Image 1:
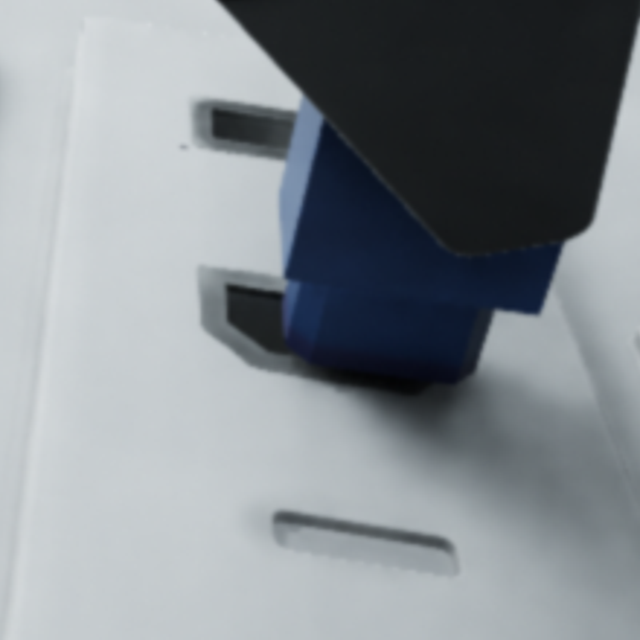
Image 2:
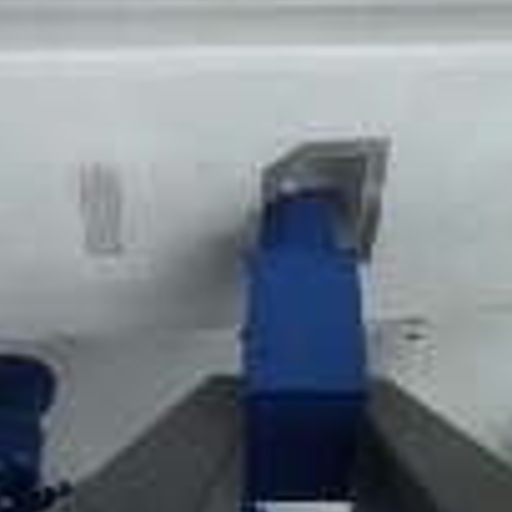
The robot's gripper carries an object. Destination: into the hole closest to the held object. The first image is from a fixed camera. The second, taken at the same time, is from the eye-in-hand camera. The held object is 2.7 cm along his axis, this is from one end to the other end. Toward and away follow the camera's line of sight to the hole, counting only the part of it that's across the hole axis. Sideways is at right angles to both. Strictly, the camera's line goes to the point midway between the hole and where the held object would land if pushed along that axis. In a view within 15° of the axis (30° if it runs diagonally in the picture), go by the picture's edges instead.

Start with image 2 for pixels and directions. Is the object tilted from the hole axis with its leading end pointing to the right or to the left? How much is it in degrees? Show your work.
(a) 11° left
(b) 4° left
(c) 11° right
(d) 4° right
Leading end at (295, 239)
20 mm back along its center line: (298, 388)
If it were straight, that would be at (311, 391)
The difference has a component of 12.2 px to the left
At about 9.25 px/mm, that's 12.2 / 9.25 = 1.3 mm
Its rear end leans asin(1.3 / 20) = 4° that way, so its leading end points to the right
Answer: d

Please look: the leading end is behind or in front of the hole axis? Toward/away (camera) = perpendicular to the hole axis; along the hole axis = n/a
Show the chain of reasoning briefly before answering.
Image 2: leading end at (295, 239), hole at (321, 207)
Image 1: leading end at (377, 344), hole at (326, 329)
Let g be the gap along the axis, d the offset away from image 2's camera, and s the offset to the right in image 2
s ≈ -3.8 mm
In image 2 it looks 3.3 mm out along the axis: 0.77 g + 0.64 d + 0.01 s = 3.3
In image 1 it looks 4.6 mm across the axis (right is positive): 0.92 d - 0.38 s = 4.6
Solving: g = 1.5 mm, d = 3.4 mm
Answer: Behind

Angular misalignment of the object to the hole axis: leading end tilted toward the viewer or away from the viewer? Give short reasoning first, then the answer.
Leading end at (295, 239)
20 mm back along its center line: (298, 388)
If it were straight, that would be at (311, 391)
The difference has a component of 3.8 px toward the viewer
At about 5.11 px/mm, that's 3.8 / 5.11 = 0.7 mm
Its rear end leans asin(0.7 / 20) = 2° that way, so its leading end points away from the viewer
Answer: Away
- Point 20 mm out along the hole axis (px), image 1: (377, 142)
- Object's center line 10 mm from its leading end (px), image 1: (402, 256)
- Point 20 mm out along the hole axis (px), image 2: (342, 355)
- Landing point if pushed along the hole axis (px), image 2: (294, 229)
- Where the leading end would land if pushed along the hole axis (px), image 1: (373, 358)
